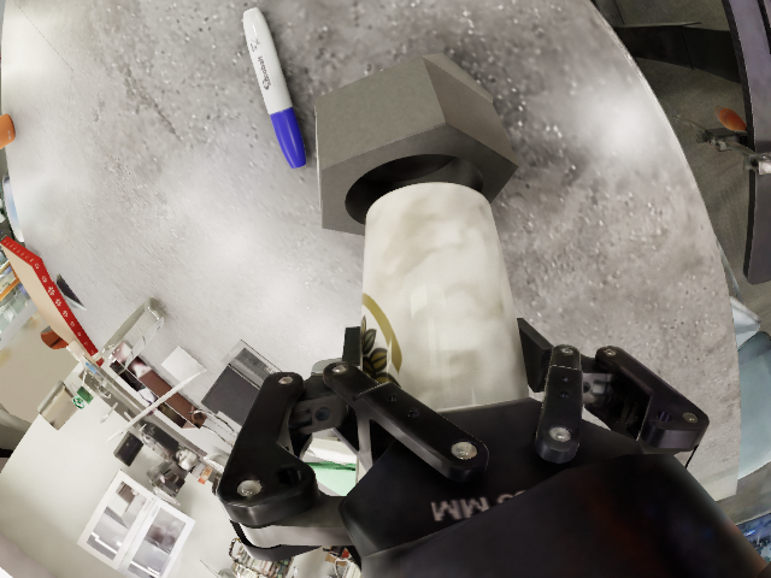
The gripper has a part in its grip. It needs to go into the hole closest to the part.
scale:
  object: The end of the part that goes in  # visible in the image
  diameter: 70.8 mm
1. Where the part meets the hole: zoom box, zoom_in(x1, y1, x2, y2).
zoom_in(270, 60, 630, 420)
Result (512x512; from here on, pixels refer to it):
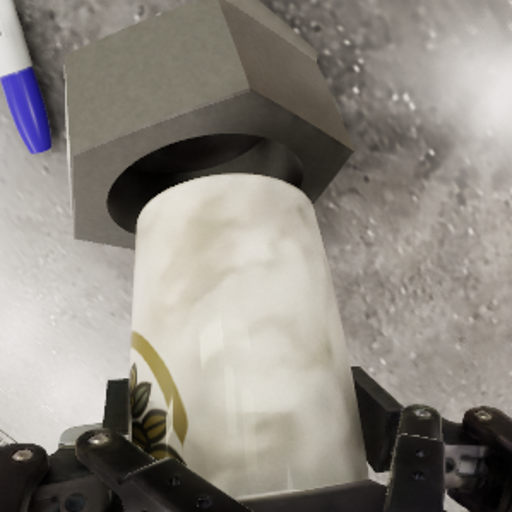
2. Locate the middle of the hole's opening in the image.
[206, 195]
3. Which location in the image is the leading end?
[224, 216]
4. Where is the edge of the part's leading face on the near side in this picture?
[216, 171]
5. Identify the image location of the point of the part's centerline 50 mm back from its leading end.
[237, 348]
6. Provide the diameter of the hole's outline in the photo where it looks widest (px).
199 px
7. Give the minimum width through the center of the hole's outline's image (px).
101 px
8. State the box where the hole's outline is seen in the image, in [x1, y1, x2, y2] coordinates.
[106, 133, 302, 240]
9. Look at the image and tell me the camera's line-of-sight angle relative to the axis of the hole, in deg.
59.8 degrees
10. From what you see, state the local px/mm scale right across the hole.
2.6
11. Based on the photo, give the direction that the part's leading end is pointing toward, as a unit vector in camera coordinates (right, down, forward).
[-0.05, -0.96, 0.26]
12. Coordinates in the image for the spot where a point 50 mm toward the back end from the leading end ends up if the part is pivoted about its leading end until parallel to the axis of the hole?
[252, 346]
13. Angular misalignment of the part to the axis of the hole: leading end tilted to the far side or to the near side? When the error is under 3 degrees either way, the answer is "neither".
neither
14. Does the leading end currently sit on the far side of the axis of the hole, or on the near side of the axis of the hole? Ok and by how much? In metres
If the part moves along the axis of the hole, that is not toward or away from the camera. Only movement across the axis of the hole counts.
0.000 m
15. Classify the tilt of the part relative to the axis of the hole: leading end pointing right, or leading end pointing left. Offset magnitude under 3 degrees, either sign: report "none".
right
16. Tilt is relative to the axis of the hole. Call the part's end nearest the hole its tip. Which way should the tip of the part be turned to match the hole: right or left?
Left
